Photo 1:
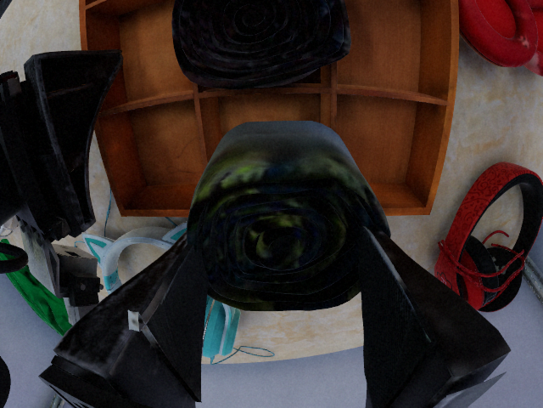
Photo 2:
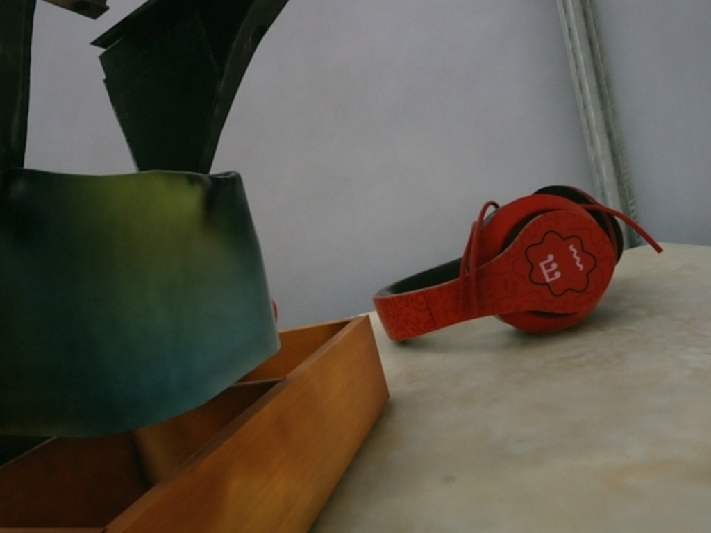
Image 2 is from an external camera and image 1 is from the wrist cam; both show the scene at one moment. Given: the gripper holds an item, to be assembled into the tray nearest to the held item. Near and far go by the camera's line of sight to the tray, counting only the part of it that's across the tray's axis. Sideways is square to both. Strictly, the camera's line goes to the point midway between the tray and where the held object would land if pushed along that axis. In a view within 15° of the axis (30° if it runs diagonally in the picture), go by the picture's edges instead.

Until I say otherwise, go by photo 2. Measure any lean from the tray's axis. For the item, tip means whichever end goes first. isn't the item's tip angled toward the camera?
no
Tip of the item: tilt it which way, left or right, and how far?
4° to the right
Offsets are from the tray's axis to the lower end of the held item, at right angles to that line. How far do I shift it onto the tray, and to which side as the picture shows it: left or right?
15.5 mm to the left
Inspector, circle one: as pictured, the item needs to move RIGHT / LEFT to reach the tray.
Left
